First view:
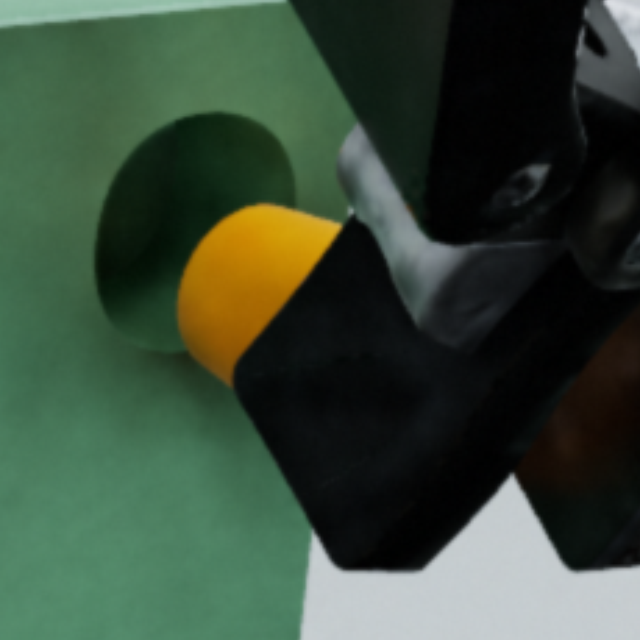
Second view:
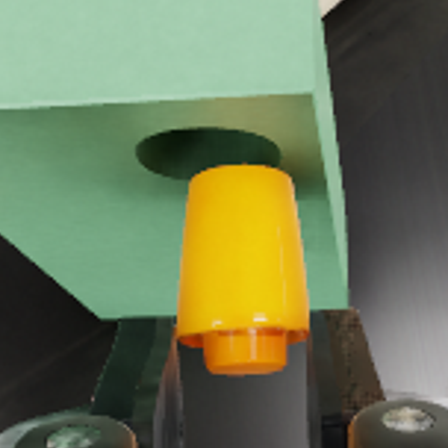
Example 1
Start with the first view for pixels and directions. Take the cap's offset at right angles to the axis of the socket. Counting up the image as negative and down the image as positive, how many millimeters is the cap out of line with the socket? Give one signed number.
+2.4 mm

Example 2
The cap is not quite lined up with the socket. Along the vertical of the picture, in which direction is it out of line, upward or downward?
Downward

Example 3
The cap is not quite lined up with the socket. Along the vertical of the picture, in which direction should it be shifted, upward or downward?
Upward

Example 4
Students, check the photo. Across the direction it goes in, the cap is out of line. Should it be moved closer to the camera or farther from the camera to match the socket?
Closer

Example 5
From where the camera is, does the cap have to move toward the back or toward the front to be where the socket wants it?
front

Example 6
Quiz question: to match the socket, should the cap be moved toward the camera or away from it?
Toward it
